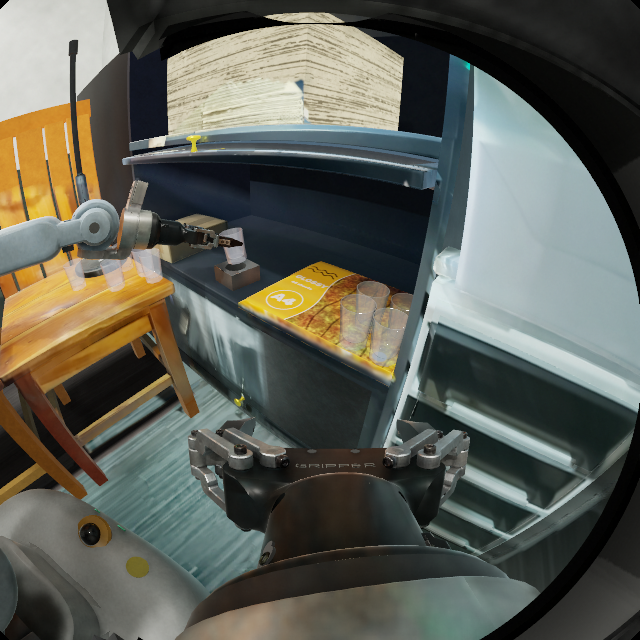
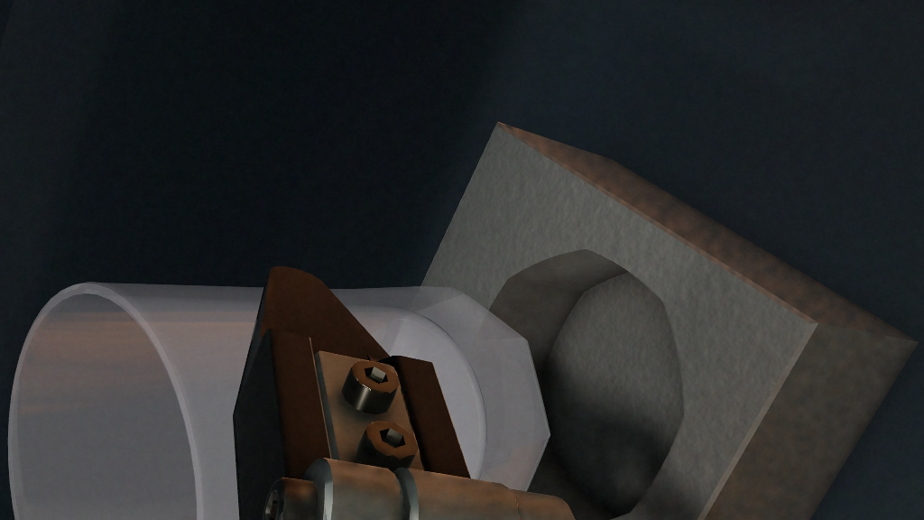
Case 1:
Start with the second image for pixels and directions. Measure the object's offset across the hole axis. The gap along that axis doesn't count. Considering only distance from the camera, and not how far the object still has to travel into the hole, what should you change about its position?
Move it closer to the camera
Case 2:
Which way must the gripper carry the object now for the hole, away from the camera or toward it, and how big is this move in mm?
Toward the camera, 20.5 mm.
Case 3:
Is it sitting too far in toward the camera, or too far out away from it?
Too far out away from it
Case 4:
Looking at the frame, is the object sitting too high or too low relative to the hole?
Too low
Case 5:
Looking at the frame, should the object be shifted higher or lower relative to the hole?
Higher
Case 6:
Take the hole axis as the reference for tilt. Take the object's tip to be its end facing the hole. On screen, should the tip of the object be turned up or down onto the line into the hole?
down
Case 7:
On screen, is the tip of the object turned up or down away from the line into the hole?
up
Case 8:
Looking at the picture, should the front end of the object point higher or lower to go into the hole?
lower
